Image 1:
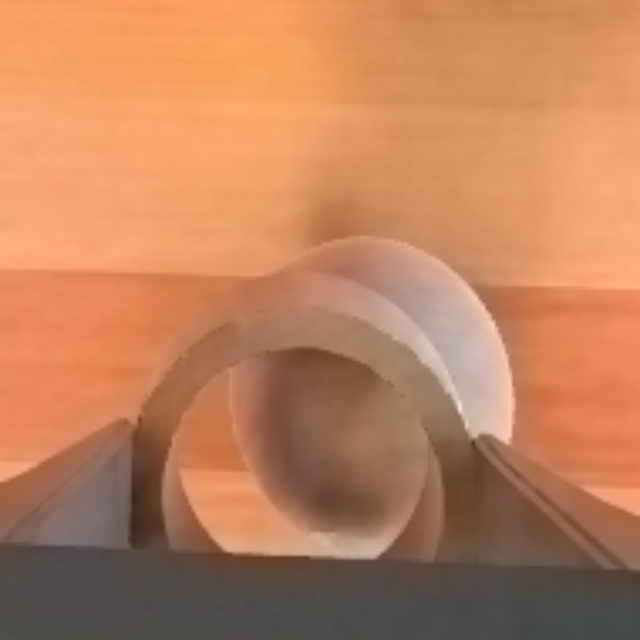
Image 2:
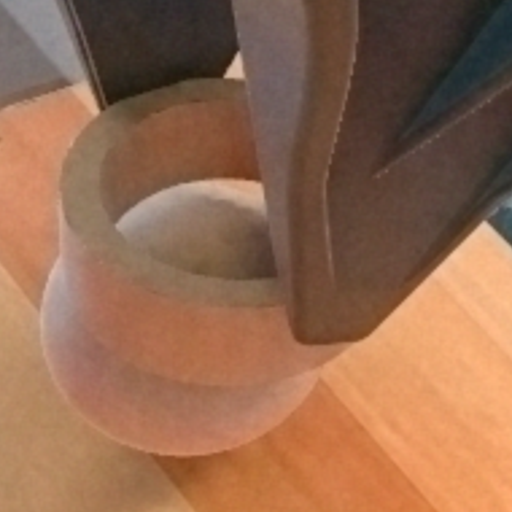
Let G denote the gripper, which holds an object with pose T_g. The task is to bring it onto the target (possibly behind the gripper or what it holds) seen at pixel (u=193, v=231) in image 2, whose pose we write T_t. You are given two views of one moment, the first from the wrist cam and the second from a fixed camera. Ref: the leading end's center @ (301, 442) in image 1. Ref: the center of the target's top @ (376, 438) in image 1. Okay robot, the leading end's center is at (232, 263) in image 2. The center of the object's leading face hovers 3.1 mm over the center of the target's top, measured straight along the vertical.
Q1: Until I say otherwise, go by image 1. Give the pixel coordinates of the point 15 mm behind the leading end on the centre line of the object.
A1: (302, 496)
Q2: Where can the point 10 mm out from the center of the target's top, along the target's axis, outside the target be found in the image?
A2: (381, 468)
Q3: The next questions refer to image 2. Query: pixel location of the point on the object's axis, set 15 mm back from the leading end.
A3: (239, 186)
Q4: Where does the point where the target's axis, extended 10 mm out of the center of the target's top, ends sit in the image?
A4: (194, 183)
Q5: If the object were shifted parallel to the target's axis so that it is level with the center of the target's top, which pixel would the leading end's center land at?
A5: (231, 277)
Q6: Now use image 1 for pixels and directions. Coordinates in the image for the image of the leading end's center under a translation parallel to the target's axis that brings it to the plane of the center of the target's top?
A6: (301, 433)
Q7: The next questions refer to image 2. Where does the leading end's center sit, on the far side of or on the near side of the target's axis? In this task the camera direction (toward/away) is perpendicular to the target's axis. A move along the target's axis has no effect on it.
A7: near side
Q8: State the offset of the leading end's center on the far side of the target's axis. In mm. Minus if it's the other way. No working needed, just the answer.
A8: -8
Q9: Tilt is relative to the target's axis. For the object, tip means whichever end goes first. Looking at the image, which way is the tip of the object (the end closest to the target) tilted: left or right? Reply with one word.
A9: left
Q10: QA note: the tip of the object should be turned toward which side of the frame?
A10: Right
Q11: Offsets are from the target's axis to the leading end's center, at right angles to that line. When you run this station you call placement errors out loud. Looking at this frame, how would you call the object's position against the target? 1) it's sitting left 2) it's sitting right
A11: 2
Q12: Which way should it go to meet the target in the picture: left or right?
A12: Left
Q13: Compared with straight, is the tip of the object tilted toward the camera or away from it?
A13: The tip is tilted 1.8° toward the camera.
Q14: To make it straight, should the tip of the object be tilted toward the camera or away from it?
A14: The tip should be tilted 1.8° away from the camera.
